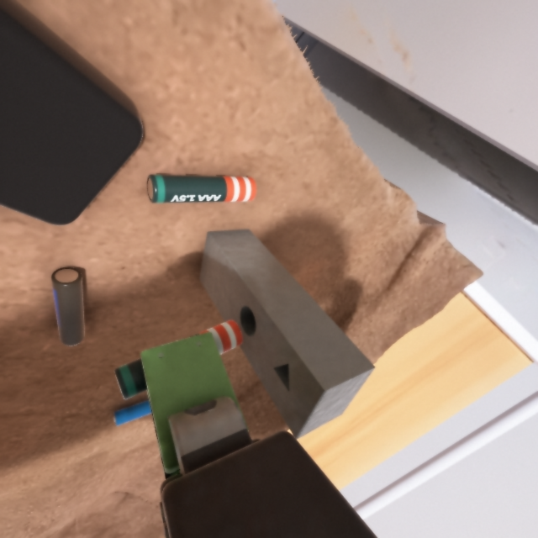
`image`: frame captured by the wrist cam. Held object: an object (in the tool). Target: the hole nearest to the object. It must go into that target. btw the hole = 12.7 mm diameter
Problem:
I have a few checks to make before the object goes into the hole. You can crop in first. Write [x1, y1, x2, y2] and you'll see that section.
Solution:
[210, 260, 310, 360]
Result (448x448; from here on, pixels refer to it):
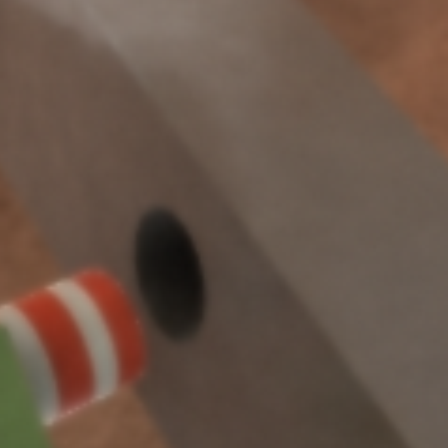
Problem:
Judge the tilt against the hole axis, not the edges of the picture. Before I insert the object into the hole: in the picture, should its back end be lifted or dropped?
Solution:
Lifted
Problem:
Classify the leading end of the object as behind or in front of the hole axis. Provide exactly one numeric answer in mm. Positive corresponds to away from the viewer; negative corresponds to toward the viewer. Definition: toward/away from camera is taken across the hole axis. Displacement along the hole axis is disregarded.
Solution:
-3
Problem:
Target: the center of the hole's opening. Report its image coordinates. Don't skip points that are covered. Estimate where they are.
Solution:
(168, 274)
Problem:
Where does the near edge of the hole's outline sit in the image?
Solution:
(201, 265)
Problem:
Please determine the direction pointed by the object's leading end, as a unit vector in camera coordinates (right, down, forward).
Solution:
[0.81, -0.28, 0.52]
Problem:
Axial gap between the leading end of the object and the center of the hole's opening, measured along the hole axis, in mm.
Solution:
7 mm
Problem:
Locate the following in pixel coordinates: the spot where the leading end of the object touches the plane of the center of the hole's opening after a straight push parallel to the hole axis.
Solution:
(193, 301)
